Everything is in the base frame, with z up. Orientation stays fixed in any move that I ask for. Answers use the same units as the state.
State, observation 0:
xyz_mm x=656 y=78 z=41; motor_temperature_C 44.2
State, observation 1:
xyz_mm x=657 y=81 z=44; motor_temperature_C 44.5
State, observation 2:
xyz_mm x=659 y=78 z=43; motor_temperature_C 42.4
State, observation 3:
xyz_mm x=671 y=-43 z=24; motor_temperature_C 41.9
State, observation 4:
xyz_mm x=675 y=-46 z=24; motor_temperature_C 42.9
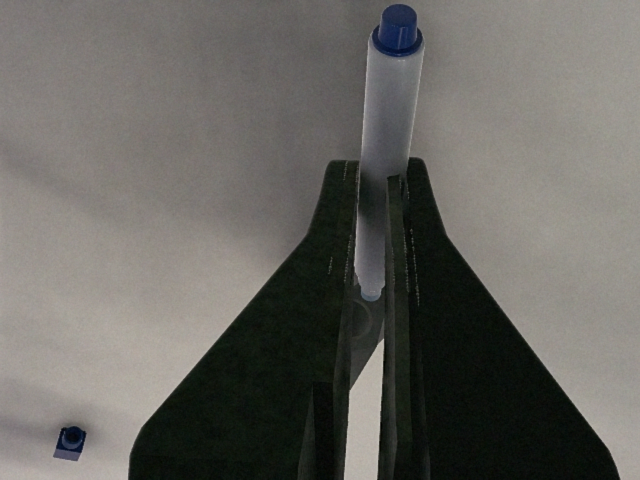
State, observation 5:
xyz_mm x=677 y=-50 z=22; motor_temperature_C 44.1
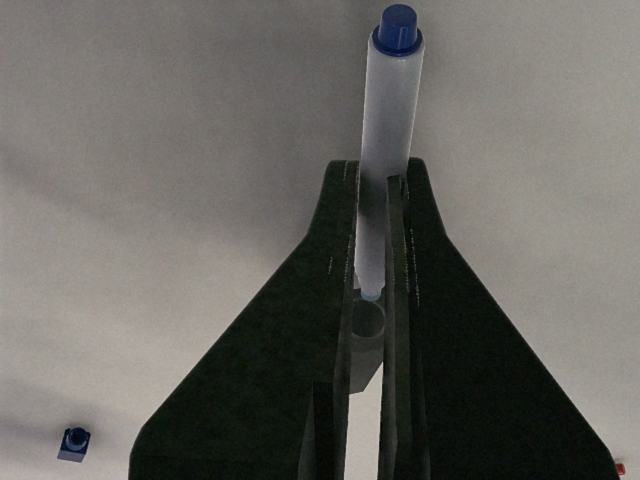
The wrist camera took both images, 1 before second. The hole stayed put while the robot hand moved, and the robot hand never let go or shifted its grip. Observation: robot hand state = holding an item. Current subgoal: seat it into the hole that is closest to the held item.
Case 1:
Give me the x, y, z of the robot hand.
x=677 y=-50 z=22
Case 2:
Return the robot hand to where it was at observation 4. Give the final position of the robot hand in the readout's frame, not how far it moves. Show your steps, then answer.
Now at x=677 y=-50 z=22
Move by x=-2 y=4 z=2
x: 677 - 2 = 675
y: -50 + 4 = -46
z: 22 + 2 = 24
Answer: x=675 y=-46 z=24
